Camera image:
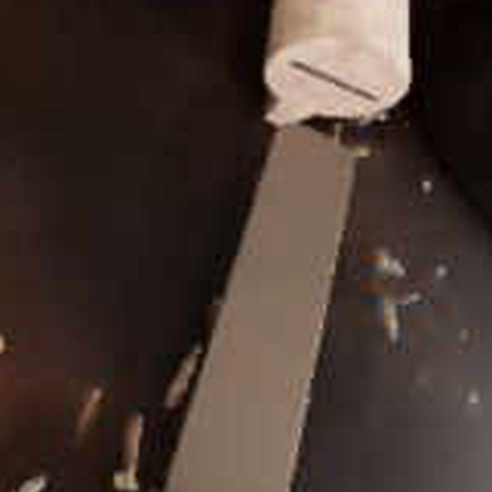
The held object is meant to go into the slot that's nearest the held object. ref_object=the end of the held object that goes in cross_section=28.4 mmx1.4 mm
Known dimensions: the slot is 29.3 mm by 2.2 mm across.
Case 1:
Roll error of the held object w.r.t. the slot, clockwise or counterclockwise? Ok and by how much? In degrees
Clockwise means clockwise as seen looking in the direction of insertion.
counterclockwise, 5°
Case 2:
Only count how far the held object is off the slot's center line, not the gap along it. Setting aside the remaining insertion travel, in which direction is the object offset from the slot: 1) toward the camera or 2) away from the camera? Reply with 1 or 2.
2
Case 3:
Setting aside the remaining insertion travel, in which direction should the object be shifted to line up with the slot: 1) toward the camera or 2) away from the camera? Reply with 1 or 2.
1
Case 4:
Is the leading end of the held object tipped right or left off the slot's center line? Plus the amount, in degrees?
right, 9°
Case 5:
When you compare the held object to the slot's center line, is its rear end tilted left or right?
left
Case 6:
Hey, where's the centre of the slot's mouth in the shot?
(335, 81)
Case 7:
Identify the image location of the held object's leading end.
(319, 133)
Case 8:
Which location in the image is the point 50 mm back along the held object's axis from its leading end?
(278, 294)
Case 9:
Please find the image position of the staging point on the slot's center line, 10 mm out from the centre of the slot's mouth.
(333, 109)
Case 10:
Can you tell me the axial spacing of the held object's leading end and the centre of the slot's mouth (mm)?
14.7 mm
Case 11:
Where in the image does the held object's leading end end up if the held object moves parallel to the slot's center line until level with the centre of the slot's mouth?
(323, 93)
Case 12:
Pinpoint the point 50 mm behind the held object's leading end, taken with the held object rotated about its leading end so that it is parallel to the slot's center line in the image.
(305, 299)
